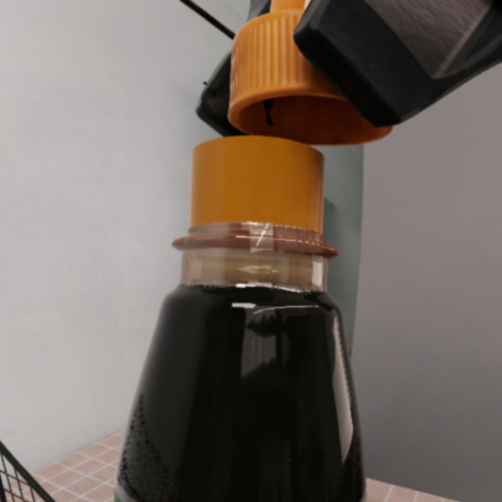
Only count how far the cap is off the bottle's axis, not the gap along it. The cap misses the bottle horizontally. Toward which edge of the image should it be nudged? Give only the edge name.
left
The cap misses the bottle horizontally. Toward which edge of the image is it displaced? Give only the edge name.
right
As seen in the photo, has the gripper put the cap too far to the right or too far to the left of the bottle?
It has put it too far to the right.
